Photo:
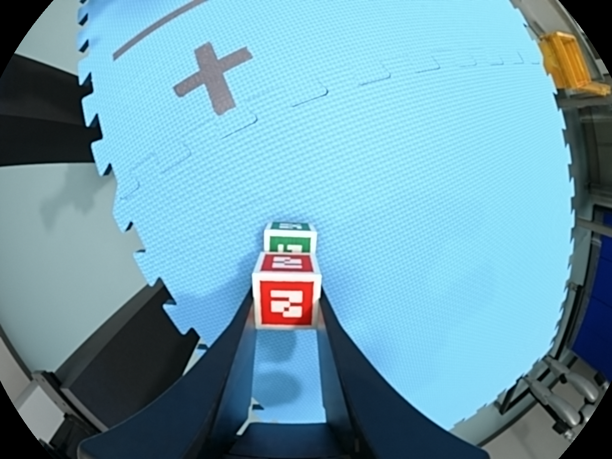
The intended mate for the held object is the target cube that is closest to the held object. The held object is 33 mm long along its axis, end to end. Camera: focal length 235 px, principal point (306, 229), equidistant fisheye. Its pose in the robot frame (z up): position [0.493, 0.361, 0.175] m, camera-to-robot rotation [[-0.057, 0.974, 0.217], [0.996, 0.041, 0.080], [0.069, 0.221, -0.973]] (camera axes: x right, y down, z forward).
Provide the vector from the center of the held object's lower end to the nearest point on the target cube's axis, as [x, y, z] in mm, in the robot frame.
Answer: [-11.1, 1.1, 0.0]

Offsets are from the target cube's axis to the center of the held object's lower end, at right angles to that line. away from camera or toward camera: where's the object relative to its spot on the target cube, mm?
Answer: away from camera, 11 mm

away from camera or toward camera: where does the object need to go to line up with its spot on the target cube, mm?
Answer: toward camera, 11 mm

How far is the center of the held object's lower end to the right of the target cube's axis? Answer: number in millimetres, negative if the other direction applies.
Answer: -1

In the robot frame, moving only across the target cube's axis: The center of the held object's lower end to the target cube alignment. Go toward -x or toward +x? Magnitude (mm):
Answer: -x, 11 mm

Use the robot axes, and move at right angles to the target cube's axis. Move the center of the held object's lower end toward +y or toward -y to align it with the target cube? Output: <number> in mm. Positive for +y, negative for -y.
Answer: 1

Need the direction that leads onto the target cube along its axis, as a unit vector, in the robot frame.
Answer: [0.00, 0.00, -1.00]

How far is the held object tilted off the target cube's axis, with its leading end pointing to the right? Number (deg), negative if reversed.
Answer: 0
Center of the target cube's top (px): (289, 256)
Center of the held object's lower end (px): (287, 277)
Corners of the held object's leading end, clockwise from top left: (260, 251), (314, 253), (312, 299), (262, 298)
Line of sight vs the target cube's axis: 19 deg
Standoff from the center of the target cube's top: 8 mm
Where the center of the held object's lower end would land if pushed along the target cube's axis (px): (287, 271)
